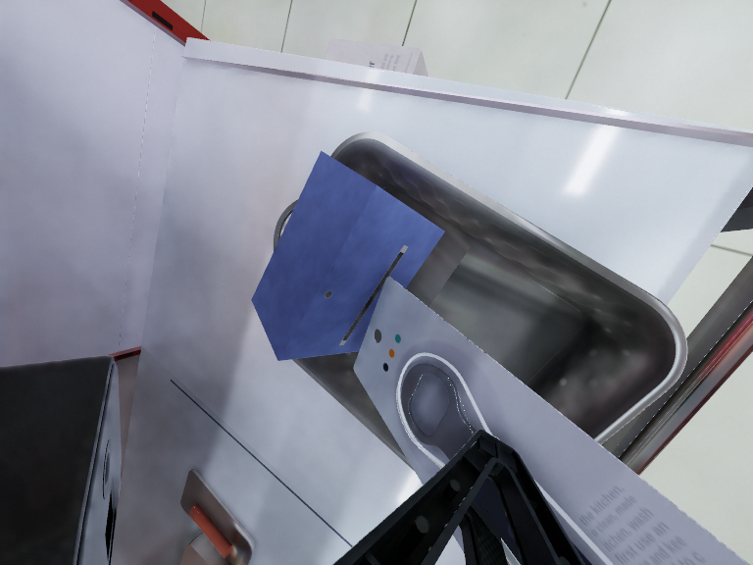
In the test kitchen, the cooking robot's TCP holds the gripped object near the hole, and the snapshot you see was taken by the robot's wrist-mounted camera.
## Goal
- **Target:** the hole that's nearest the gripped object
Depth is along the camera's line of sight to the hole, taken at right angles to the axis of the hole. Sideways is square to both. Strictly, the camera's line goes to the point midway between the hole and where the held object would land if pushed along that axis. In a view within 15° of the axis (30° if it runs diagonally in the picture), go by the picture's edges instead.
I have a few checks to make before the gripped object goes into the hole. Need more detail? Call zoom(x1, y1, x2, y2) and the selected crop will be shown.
zoom(270, 190, 560, 480)
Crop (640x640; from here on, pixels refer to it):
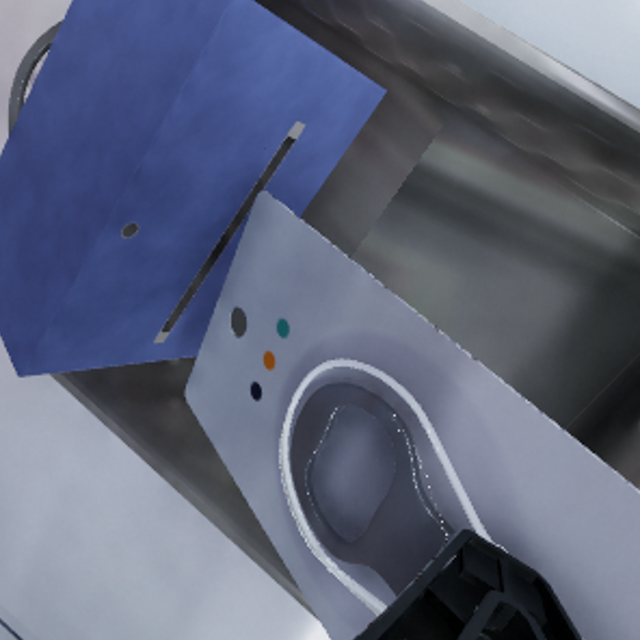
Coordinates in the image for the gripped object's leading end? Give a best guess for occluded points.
(219, 298)
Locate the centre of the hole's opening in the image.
(223, 241)
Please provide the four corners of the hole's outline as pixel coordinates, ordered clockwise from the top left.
(287, 135), (296, 139), (169, 331), (159, 332)
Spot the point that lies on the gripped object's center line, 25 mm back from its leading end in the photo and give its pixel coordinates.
(265, 355)
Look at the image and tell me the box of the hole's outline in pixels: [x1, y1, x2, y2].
[159, 135, 296, 332]
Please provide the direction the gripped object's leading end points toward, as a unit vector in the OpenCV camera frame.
[-0.50, -0.45, 0.74]
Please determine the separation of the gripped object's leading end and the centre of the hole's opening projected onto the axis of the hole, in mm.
13.2
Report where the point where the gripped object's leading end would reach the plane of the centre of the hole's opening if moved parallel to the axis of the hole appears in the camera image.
(195, 269)
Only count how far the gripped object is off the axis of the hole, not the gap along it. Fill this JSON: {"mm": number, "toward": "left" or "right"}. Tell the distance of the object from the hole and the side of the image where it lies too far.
{"mm": 11.9, "toward": "left"}
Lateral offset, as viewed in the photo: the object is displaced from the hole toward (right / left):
Left
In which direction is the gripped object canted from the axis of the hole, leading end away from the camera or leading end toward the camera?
Away
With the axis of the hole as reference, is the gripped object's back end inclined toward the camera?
Yes
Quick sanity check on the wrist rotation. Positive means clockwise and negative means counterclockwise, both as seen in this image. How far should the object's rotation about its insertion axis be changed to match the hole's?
10°
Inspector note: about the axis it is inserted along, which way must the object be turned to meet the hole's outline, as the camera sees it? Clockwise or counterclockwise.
clockwise
